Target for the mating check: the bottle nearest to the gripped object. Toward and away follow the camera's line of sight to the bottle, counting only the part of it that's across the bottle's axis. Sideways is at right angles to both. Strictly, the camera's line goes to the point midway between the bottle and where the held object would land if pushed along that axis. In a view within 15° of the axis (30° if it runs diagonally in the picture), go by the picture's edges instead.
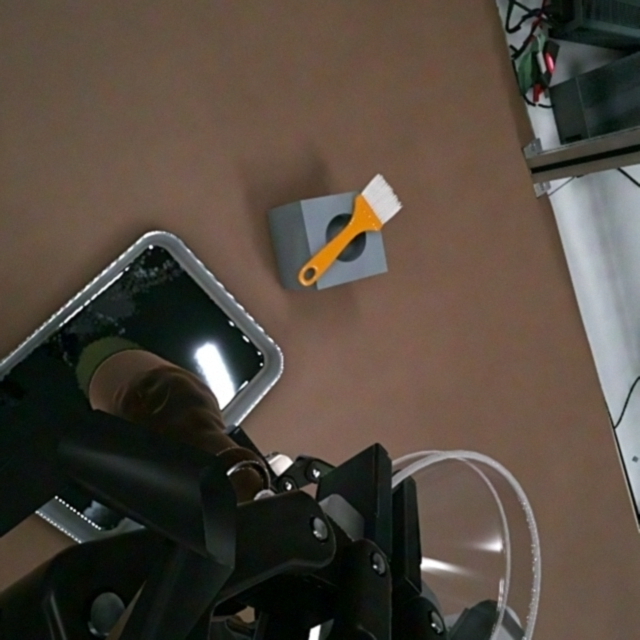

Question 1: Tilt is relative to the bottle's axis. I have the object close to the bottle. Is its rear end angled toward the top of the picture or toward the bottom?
Top

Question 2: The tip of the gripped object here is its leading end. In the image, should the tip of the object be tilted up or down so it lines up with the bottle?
up

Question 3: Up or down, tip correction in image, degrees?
Up 5°

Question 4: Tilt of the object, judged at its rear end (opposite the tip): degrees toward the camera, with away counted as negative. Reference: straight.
-2°

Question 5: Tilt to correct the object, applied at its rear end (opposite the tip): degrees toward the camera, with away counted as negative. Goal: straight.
2°

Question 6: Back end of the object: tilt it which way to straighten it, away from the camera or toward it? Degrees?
Toward the camera, 2°
